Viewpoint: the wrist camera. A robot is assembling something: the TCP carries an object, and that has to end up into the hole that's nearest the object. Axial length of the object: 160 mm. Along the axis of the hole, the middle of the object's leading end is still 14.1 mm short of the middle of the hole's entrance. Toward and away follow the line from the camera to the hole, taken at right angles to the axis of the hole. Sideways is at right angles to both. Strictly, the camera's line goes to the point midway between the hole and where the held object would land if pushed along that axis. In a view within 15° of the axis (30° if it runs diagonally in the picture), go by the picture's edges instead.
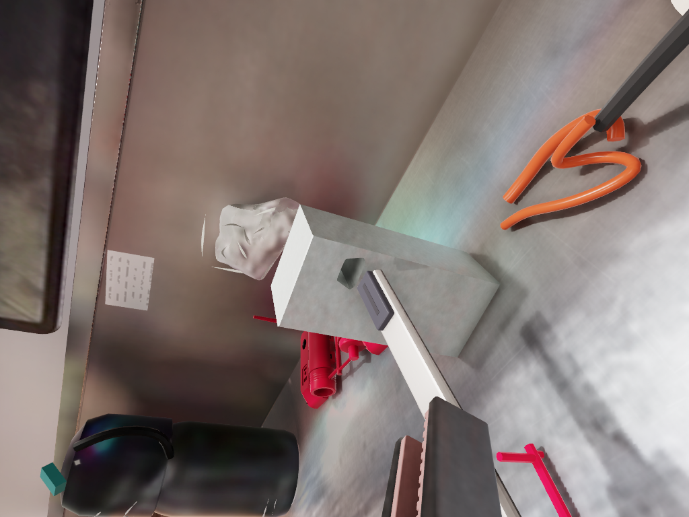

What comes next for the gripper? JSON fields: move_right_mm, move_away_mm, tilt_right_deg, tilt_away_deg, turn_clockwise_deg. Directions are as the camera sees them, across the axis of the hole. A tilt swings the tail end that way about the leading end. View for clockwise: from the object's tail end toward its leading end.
{"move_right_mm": -6.0, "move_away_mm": 0.3, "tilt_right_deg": 1, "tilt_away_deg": -14, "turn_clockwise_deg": 0}

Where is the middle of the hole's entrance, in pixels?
[350, 272]

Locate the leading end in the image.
[368, 280]

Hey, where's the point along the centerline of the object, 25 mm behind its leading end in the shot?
[388, 318]

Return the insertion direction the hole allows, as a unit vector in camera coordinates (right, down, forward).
[-0.23, -0.46, 0.86]

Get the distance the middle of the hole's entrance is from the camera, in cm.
22.0 cm

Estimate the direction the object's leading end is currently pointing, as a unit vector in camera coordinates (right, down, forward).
[-0.31, -0.64, 0.70]

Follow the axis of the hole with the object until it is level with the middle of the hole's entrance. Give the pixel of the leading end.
[360, 266]

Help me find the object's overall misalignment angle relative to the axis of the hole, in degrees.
14
